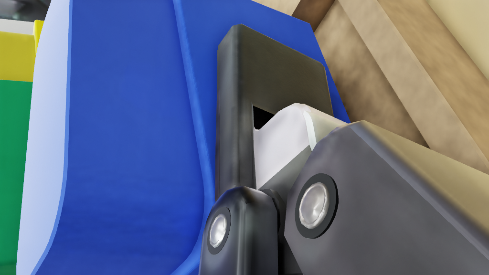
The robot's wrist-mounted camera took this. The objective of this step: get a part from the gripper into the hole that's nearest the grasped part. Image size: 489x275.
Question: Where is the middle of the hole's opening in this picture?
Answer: (334, 110)

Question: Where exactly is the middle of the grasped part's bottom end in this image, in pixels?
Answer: (305, 158)

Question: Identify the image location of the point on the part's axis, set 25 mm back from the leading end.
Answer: (213, 139)

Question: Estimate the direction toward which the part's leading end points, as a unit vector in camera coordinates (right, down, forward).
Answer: [0.83, 0.18, 0.52]

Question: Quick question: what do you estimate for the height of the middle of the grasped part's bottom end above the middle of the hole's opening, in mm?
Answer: 6.3 mm

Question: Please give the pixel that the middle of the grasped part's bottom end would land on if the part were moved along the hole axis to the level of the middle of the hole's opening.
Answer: (326, 158)

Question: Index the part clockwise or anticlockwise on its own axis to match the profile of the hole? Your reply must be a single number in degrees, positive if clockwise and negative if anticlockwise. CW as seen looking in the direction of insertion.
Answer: -1

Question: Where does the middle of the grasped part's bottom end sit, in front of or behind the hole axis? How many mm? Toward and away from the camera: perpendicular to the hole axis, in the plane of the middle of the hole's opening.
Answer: behind, 2.0 mm

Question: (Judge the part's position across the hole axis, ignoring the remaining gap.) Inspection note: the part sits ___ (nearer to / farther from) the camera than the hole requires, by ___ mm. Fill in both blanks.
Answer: Farther from, 2.0 mm

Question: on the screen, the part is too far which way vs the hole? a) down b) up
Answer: a

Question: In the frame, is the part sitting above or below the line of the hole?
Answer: Below

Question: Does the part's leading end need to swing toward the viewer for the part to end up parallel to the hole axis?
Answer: yes

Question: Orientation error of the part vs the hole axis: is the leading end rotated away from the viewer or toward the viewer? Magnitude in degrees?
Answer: away, 3 deg

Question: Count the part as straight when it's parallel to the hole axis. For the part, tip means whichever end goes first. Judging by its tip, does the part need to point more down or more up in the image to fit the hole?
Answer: up
